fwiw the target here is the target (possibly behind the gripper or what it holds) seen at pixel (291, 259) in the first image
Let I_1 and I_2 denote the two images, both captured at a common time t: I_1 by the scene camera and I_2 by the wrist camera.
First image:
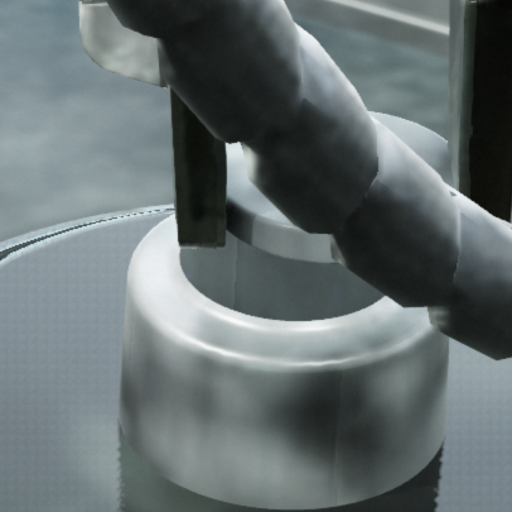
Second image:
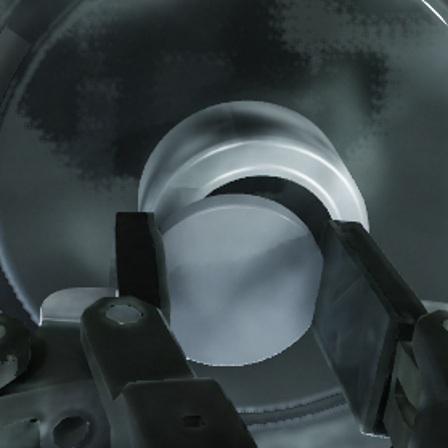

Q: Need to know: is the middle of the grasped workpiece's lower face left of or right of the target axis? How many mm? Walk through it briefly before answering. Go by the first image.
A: Leading end at (337, 203), target at (291, 259)
Gap along the axis ≈ 7.7 mm
Pushed straight on, it lands at (334, 251)
Its miss has a component of 42.9 px right
Scale that way ≈ 7.25 px/mm
Offset = 42.9 / 7.25 = 5.9 mm
Answer: 5.9 mm right
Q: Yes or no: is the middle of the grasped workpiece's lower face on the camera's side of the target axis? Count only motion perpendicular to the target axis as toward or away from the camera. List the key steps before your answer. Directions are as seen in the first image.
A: The first image: leading end at (337, 203), target at (291, 259)
The second image: leading end at (228, 274), target at (256, 248)
Let g be the gap along the axis, d the offset away from the first image's camera, and s the offset to the right in the first image
s ≈ 5.9 mm
In the first image it looks 8.0 mm out along the axis: 0.85 g + 0.53 d = 8.0
In the second image it looks 3.2 mm out along the axis: 0.44 g + 0.79 d - 0.42 s = 3.2
Solving: g = 7.6 mm, d = 3.0 mm
Answer: no
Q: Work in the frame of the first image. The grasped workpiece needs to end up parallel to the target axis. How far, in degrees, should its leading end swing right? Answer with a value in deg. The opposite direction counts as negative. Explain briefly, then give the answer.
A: Leading end at (337, 203)
10 mm back along its center line: (338, 139)
If it were straight, that would be at (341, 141)
The difference has a component of 3.7 px left
At about 7.33 px/mm, that's 3.7 / 7.33 = 0.5 mm
Its back end leans asin(0.5 / 10) = 3° that way, so its leading end points right
Answer: -3
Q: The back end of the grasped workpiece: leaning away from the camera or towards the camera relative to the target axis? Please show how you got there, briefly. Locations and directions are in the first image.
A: If it were straight, the grasped workpiece would be seen about 58° from end-on
It's seen about 60° from end-on
Its back end leans 60 - 58 = 2° away from the camera, so its leading end points towards the camera
Answer: away
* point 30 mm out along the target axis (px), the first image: (302, 71)
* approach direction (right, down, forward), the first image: [-0.06, 0.84, 0.54]
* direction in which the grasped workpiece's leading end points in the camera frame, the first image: [-0.01, 0.86, 0.51]
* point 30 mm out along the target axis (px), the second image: (281, 325)
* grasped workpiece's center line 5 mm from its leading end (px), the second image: (232, 288)
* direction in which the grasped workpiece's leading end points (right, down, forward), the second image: [0.02, -0.42, 0.91]
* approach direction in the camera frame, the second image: [0.06, -0.38, 0.92]
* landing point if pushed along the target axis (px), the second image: (224, 257)
